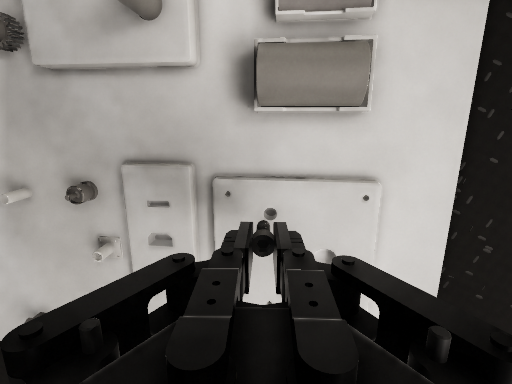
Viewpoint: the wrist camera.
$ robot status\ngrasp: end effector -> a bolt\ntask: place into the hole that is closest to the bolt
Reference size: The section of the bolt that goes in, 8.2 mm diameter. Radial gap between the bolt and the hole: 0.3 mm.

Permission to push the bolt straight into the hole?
Not yet. Swing the bolt's rear end 5° to the left, pivoting on its leading end. Shift the bolt 2.4 mm to the right and 2.2 mm nearer to the camera. Then slide it straight in.

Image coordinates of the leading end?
(263, 226)

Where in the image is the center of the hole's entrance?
(270, 214)

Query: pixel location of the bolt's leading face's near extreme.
(264, 220)

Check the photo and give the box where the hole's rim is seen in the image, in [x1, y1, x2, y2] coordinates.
[263, 207, 276, 220]

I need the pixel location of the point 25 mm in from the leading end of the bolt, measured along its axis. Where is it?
(263, 243)

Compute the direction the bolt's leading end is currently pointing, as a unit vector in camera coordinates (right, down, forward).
[0.03, -0.25, 0.97]

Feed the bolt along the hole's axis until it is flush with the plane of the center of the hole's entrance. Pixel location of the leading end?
(266, 216)
